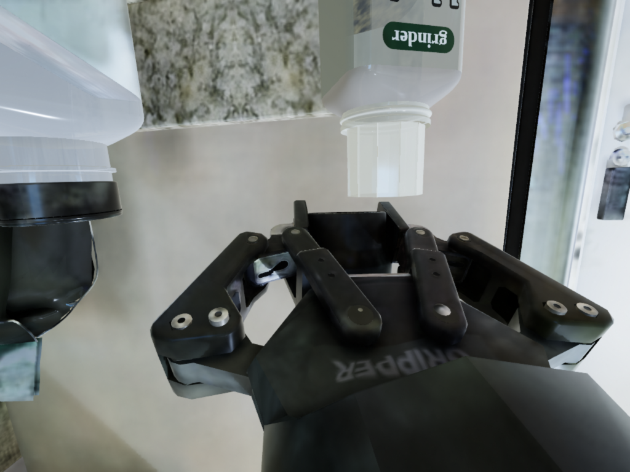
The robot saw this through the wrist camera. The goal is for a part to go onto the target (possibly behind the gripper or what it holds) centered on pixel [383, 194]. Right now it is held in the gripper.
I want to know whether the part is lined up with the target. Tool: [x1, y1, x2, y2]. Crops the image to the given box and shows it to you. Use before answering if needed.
[230, 80, 480, 330]
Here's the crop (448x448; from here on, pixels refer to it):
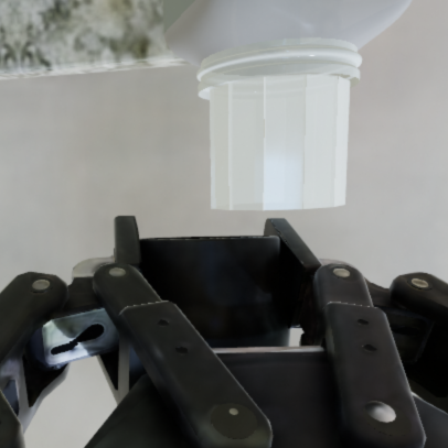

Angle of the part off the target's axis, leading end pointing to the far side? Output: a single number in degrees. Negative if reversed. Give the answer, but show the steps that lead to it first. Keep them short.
Leading end at (204, 237)
30 mm back along its center line: (205, 328)
If it were straight, that would be at (205, 326)
The difference has a component of 2.7 px to the near side
At about 0.92 px/mm, that's 2.7 / 0.92 = 2.9 mm
Its back end leans asin(2.9 / 30) = 6° that way, so its leading end points to the far side
=> 6

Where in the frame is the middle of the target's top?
(275, 205)

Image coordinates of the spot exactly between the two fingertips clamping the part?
(198, 239)

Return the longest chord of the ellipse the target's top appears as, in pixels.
133

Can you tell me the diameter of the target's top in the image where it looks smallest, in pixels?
8

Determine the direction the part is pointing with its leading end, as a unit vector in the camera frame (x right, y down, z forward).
[-0.03, -0.99, -0.10]

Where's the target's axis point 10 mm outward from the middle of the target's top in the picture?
(274, 237)

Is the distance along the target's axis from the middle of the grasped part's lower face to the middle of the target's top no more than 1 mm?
No

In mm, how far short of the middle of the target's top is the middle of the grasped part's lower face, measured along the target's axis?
9.1 mm

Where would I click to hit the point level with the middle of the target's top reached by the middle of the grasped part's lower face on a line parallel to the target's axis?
(203, 208)
